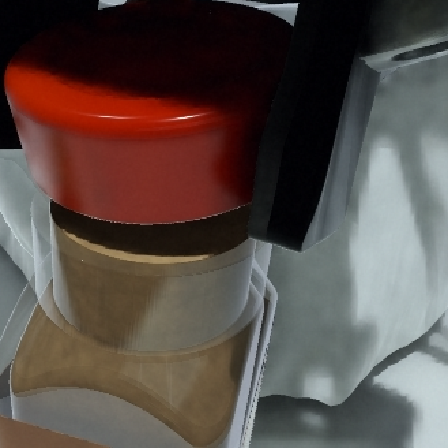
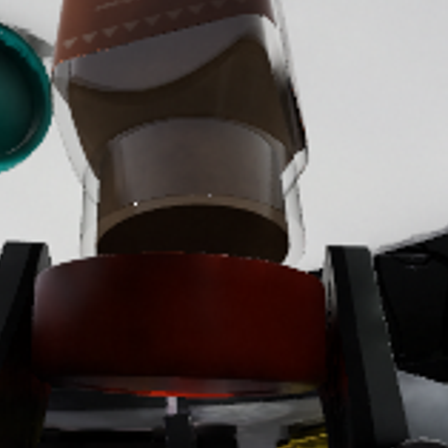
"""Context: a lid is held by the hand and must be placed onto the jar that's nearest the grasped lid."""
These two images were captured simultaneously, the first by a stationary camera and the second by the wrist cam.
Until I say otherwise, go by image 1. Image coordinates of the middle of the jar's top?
(158, 199)
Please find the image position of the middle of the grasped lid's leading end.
(170, 134)
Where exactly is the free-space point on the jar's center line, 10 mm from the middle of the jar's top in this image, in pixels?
(161, 143)
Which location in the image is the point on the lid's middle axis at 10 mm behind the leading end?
(163, 78)
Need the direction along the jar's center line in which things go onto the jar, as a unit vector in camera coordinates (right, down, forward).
[-0.12, 0.88, 0.47]
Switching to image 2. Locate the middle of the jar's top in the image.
(192, 256)
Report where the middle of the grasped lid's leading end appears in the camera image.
(179, 290)
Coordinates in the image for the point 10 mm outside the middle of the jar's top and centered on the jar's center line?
(194, 311)
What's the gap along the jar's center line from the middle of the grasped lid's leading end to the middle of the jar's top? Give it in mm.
8.8 mm
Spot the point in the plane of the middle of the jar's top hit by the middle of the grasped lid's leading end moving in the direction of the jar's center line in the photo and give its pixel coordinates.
(178, 240)
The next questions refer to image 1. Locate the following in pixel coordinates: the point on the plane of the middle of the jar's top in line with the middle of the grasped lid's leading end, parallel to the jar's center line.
(167, 182)
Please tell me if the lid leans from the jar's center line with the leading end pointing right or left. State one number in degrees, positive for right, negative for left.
+10
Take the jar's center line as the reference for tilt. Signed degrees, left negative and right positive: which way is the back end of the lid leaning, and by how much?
-10°
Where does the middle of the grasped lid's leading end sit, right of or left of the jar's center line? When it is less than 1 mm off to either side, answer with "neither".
right
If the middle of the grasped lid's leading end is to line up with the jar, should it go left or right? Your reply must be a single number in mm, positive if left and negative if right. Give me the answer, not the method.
+1.4
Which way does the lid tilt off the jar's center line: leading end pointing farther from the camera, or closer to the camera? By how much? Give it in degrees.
8 degrees farther
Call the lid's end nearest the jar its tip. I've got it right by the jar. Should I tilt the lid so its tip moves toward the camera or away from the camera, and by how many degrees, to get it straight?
Tip toward the camera, 8°
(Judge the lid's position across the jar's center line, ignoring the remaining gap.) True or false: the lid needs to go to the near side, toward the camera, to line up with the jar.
True
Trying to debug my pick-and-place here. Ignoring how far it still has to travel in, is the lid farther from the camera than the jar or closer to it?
Farther
